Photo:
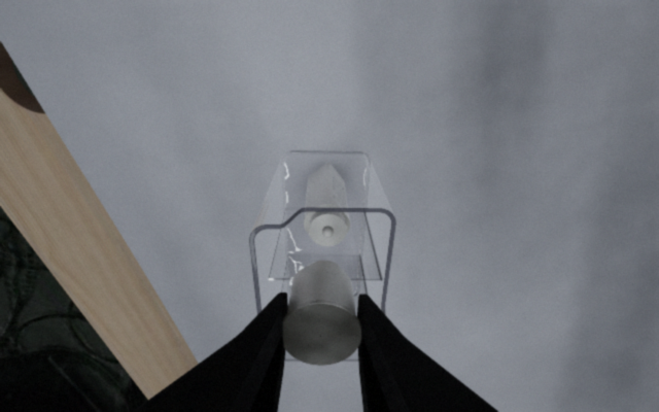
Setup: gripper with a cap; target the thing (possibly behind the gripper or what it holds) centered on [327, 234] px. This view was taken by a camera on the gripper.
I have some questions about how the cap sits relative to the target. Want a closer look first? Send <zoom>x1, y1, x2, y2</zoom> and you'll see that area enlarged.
<zoom>260, 200, 420, 360</zoom>
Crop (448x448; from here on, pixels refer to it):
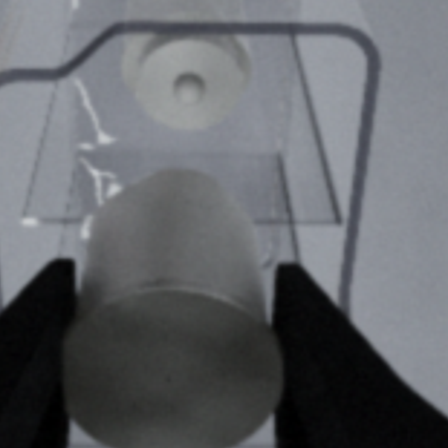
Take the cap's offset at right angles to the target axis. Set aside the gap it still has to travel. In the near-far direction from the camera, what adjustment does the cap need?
Move it nearer the camera.
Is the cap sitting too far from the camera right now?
Yes
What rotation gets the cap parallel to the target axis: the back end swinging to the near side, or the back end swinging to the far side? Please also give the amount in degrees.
4 degrees to the far side
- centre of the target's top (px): x=188, y=97
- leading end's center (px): x=173, y=239
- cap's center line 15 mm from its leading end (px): x=171, y=312
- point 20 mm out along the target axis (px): x=189, y=166
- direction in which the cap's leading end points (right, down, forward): [-0.01, -0.39, 0.92]
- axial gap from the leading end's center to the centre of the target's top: 33.1 mm
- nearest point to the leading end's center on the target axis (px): x=190, y=221
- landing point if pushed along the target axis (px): x=174, y=113
